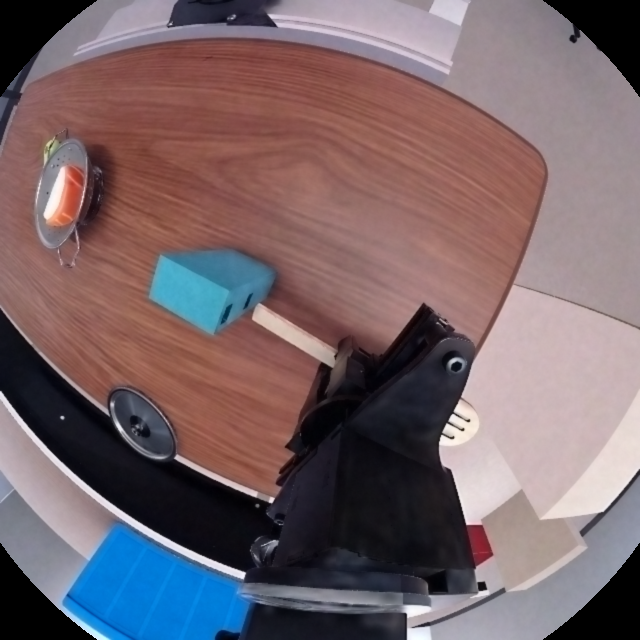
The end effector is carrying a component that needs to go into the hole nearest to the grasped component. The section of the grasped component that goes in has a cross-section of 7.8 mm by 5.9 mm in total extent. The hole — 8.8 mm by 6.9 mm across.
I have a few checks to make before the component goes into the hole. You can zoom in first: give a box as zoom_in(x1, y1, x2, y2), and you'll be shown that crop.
zoom_in(230, 270, 330, 370)
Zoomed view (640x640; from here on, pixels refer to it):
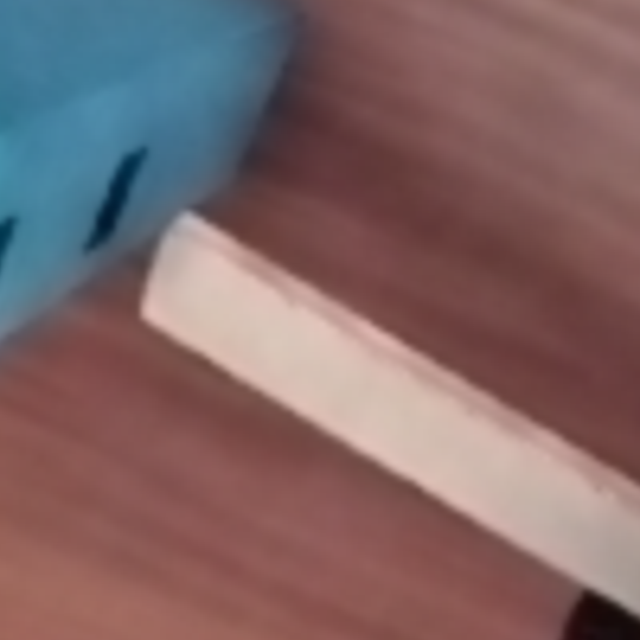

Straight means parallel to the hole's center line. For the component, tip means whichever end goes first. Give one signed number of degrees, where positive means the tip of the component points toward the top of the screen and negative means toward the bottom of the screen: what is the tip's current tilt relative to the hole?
4.2

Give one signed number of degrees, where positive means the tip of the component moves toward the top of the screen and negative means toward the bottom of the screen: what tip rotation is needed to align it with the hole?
-4.2

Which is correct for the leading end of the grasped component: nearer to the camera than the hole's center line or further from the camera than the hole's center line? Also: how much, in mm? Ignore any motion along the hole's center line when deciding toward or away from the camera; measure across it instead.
Can't tell exactly from this view: somewhere between 7.0 mm nearer and 3.0 mm further. I'd look again from closer, or from another side.

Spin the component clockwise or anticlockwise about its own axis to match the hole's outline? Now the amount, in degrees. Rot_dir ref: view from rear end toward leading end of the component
Hard to tell from this view: probably between 19.0° clockwise and 10.0° anticlockwise. A closer look or another angle would help.
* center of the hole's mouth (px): [115, 200]
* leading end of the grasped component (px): [155, 257]
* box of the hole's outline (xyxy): [83, 146, 145, 254]
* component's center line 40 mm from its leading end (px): [606, 526]
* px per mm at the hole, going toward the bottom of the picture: 12.6
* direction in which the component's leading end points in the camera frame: [-0.86, -0.51, -0.05]
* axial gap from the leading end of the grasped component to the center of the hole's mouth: 6.0 mm
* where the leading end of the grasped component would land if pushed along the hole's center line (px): [87, 222]
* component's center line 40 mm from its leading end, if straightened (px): [626, 493]
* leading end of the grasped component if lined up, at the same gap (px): [181, 233]
